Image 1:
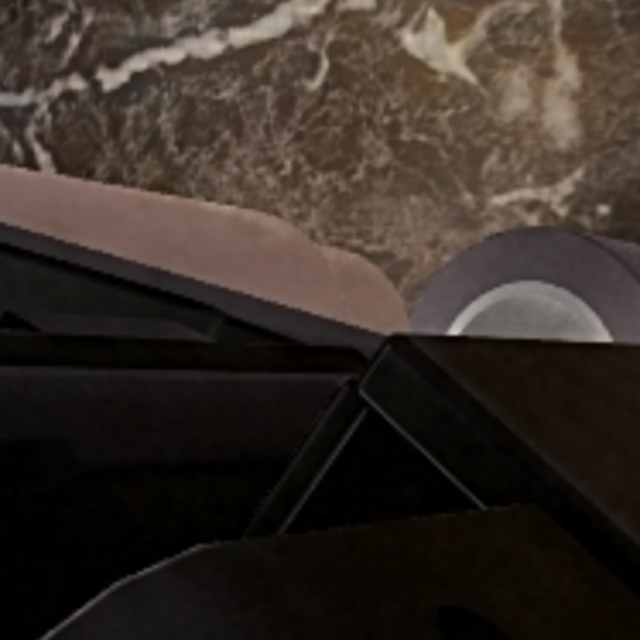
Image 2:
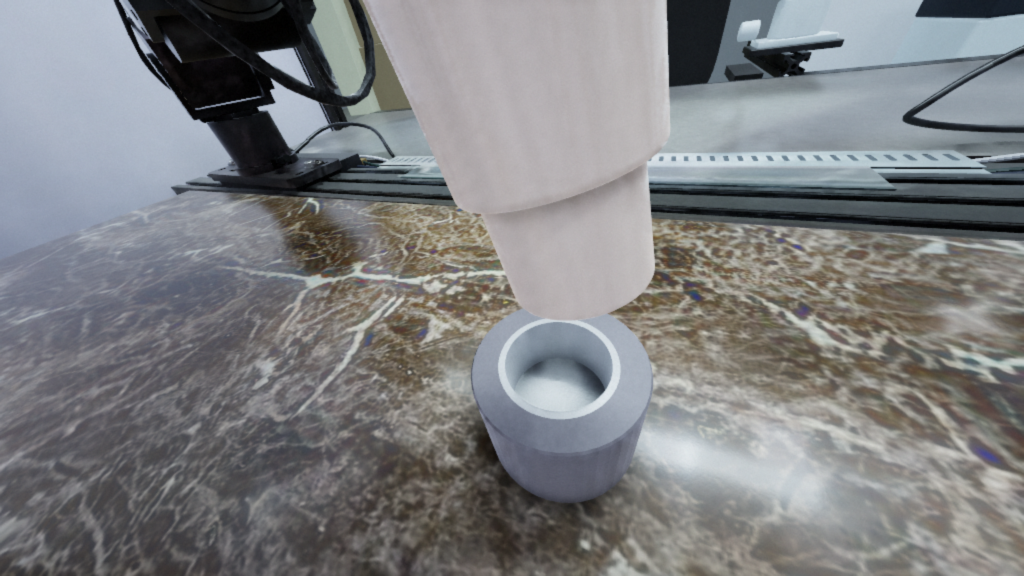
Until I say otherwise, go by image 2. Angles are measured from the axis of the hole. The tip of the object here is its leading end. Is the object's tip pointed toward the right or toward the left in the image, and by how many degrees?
Toward the right, 11.8°
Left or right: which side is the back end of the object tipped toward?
Left
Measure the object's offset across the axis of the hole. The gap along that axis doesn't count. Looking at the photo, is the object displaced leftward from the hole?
No
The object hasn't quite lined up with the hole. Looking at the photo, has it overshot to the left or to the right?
It has overshot to the right.
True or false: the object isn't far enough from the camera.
True
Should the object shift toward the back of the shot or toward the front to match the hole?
Toward the back
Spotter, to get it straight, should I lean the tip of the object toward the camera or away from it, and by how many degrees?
Away from the camera, 5.2°
